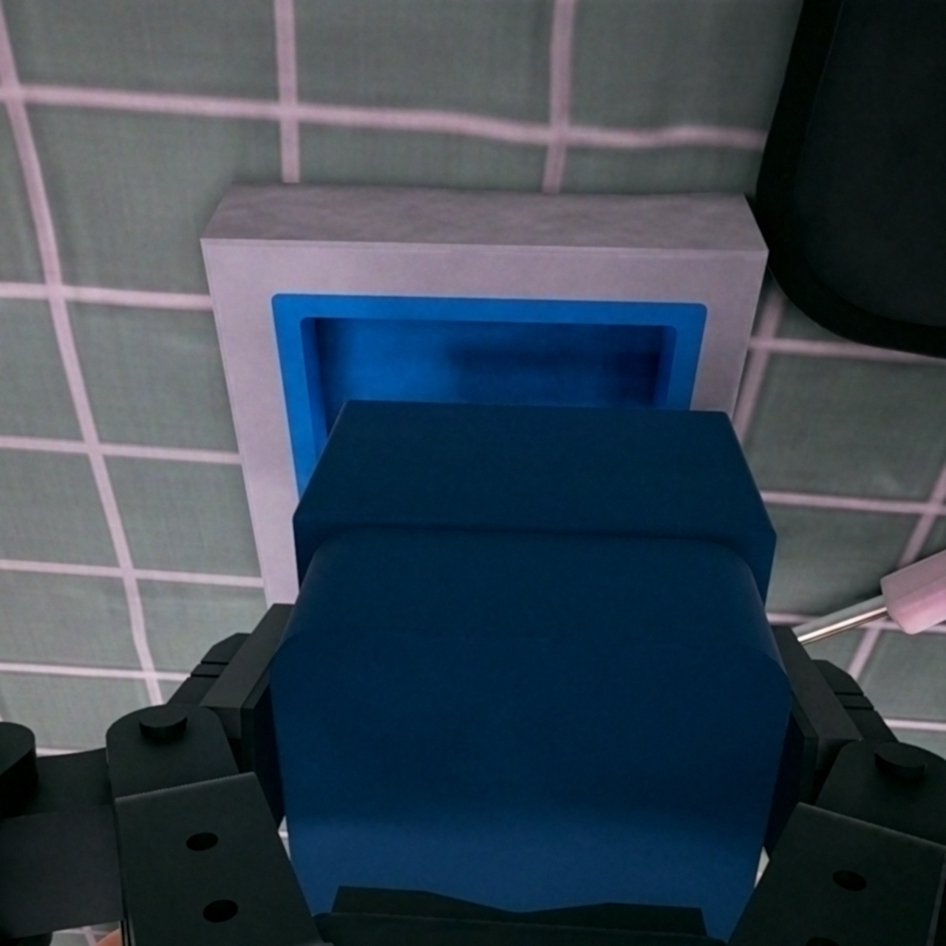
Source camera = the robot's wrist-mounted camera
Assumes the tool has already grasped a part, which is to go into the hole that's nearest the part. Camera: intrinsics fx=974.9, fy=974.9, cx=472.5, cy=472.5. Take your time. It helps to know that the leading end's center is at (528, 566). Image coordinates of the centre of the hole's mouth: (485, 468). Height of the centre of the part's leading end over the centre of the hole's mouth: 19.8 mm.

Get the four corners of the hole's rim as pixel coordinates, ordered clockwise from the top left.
(298, 316), (678, 325), (635, 591), (330, 582)

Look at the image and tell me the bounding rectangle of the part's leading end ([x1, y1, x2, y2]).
[342, 398, 730, 712]

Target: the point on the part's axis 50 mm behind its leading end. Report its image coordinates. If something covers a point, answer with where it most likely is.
(522, 772)

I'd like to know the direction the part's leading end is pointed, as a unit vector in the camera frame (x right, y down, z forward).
[0.07, -0.46, 0.88]

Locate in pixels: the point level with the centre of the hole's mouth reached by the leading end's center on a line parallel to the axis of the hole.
(527, 494)

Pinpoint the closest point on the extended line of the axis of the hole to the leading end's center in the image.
(482, 539)

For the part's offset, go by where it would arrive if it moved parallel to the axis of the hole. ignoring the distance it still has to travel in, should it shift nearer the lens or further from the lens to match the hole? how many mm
nearer the lens, 6.4 mm

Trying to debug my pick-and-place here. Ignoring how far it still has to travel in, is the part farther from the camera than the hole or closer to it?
Farther

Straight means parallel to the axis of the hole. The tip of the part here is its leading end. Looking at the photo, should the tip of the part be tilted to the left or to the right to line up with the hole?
To the left.

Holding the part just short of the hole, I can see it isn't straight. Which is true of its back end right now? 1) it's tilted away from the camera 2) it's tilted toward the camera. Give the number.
2

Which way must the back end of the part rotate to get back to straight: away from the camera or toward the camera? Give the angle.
Away from the camera, 11.7°

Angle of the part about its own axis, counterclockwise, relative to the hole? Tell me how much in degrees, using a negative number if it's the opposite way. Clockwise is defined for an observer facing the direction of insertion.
0.7

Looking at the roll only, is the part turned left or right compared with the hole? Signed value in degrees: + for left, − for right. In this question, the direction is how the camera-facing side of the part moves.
0.7
